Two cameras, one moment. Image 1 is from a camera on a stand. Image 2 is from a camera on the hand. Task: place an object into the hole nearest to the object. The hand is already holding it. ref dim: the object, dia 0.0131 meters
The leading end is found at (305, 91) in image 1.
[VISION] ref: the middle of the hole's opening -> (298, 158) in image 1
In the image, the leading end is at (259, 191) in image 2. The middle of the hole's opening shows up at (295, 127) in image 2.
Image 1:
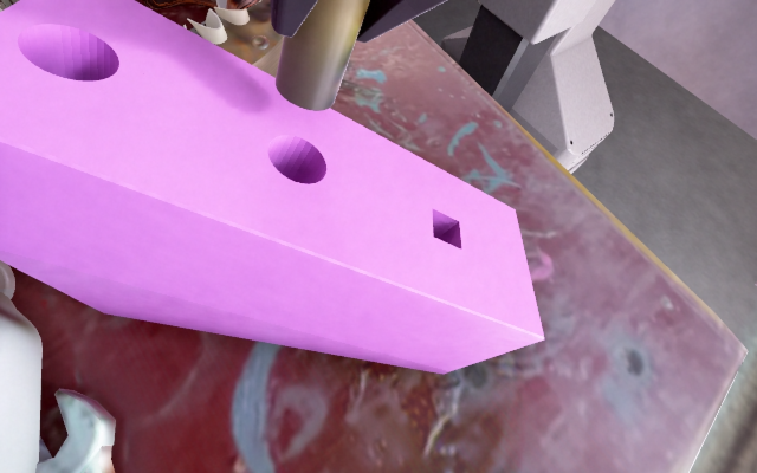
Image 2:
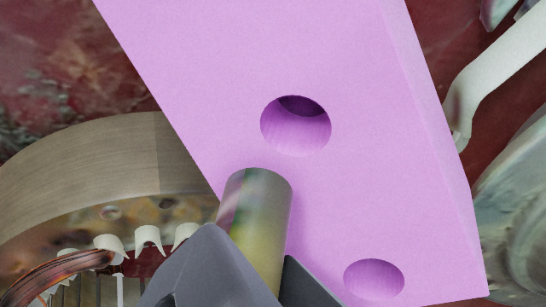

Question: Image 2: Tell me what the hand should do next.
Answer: Swing the object's rear end 4° to the left and 8° toward the viewer, pivoting on its leading end. Shift the object 3 mm to the right and 9 mm toward the viewer. Then slide it straight in.
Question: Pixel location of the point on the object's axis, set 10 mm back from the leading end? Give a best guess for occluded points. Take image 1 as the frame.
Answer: (317, 48)
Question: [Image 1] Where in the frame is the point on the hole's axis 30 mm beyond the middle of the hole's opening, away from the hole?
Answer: (361, 50)
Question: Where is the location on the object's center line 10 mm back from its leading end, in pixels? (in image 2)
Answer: (250, 232)
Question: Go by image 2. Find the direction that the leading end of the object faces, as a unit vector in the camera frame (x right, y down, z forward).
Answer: [0.14, -0.69, 0.71]
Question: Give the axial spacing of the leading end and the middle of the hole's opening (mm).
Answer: 12 mm
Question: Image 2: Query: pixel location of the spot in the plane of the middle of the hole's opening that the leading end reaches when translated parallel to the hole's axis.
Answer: (270, 155)
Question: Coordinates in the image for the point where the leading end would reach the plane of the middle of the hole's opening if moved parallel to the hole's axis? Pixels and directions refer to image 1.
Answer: (286, 129)
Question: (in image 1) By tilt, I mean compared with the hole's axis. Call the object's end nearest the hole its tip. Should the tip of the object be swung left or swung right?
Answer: It should be swung left.
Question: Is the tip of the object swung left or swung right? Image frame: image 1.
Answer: It's swung right.
